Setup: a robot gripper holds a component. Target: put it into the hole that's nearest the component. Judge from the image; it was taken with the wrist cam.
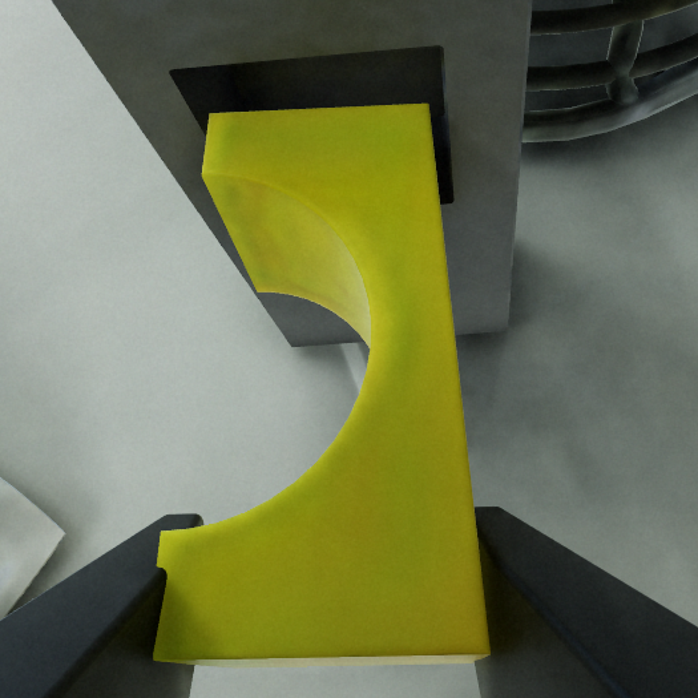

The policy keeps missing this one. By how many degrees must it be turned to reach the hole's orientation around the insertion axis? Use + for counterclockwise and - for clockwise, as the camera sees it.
3.7°

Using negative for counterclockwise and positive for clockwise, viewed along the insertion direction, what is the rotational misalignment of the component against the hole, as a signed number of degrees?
+3.7°

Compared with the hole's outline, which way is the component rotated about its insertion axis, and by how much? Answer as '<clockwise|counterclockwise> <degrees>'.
clockwise 3.7

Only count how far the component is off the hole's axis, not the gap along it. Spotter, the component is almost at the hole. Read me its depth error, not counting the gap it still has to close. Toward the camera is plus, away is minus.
-6.0 mm

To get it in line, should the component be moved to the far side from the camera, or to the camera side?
To the camera side, 6.0 mm.

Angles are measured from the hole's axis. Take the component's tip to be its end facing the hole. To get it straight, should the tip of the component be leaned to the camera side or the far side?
Lean it 3.2° to the camera side.
